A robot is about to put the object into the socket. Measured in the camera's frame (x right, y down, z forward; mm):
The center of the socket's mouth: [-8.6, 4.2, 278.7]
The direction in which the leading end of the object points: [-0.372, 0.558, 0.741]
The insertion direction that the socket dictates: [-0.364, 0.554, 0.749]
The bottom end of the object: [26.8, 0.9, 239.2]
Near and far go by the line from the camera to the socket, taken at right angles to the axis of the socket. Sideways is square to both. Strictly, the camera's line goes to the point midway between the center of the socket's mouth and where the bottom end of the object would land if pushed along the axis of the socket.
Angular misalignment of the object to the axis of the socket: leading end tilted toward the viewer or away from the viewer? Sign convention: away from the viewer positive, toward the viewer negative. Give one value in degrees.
-1
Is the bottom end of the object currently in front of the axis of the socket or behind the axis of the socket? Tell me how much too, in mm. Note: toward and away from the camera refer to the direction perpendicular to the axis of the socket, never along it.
In front, 8.2 mm
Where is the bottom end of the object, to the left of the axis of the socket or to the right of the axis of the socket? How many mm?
Right, 28.2 mm
